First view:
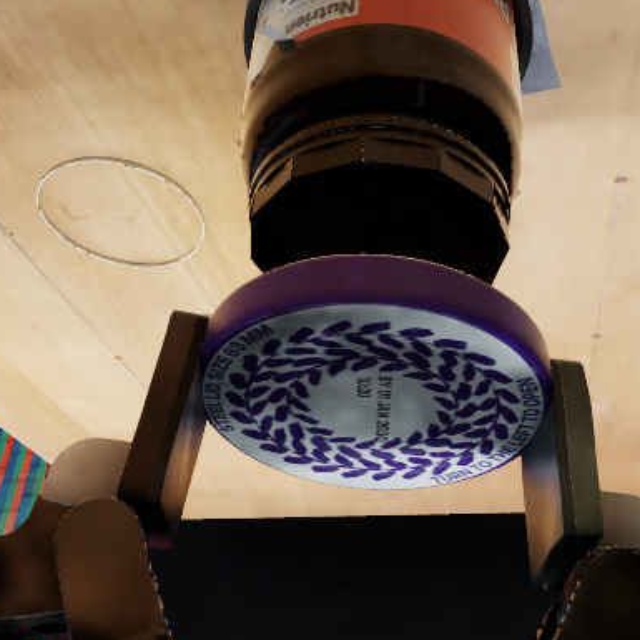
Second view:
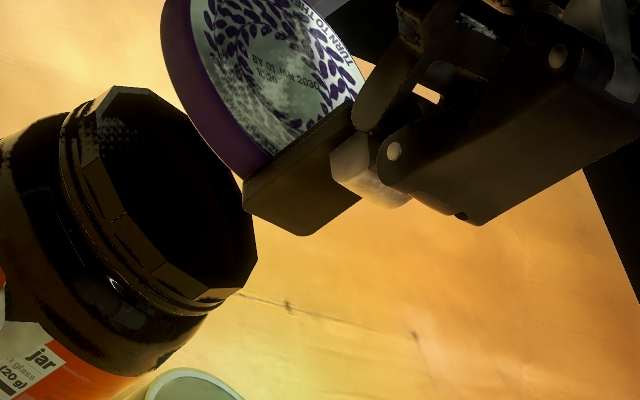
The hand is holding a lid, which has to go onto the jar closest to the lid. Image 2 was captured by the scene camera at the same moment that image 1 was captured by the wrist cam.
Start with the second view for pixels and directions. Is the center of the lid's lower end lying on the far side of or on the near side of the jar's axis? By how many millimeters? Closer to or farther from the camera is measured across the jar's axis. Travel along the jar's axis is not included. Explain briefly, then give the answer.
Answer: The second view: leading end at (259, 96), jar at (178, 185)
The first view: leading end at (375, 368), jar at (378, 253)
Let g be the gap along the axis, d the offset away from the second view's camera, and s the offset downward in the second view
s ≈ -6.7 mm
In the second view it looks 28.2 mm out along the axis: 0.88 g + 0.47 d = 28.2
In the first view it looks 0.2 mm across the axis (right is positive): 0.66 d - 0.75 s = 0.2
Solving: g = 35.9 mm, d = -7.3 mm
Answer: Near side, 7.3 mm
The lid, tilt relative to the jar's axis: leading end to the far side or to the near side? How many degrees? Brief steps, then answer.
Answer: Leading end at (259, 96)
10 mm back along its center line: (288, 74)
If it were straight, that would be at (290, 75)
The difference has a component of 1.5 px to the near side
At about 1.72 px/mm, that's 1.5 / 1.72 = 0.9 mm
Its tail end leans asin(0.9 / 10) = 5° that way, so its leading end points to the far side
Answer: Far side, 5 deg
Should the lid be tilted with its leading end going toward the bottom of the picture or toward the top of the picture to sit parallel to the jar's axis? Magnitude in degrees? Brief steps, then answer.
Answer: Leading end at (259, 96)
10 mm back along its center line: (288, 74)
If it were straight, that would be at (290, 75)
The difference has a component of 1.5 px toward the top of the picture
At about 4.19 px/mm, that's 1.5 / 4.19 = 0.4 mm
Its tail end leans asin(0.4 / 10) = 2° that way, so its leading end points toward the bottom of the picture
Answer: Up, 2 deg
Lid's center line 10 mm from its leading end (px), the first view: (372, 413)
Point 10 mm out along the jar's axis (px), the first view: (377, 288)
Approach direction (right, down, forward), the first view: [0.03, -0.85, 0.53]
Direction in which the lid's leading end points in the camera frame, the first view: [0.06, -0.79, 0.60]
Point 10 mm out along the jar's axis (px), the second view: (207, 165)
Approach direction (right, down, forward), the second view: [-0.76, 0.50, 0.43]
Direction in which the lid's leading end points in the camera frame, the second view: [-0.70, 0.50, 0.50]
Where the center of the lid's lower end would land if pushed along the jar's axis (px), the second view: (151, 171)
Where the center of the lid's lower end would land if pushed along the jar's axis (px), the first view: (380, 225)
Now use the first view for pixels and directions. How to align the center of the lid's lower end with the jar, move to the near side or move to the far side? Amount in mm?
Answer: Far side, 10.0 mm
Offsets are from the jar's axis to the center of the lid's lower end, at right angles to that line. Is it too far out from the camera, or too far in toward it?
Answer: Too far in toward the camera, 10.0 mm.
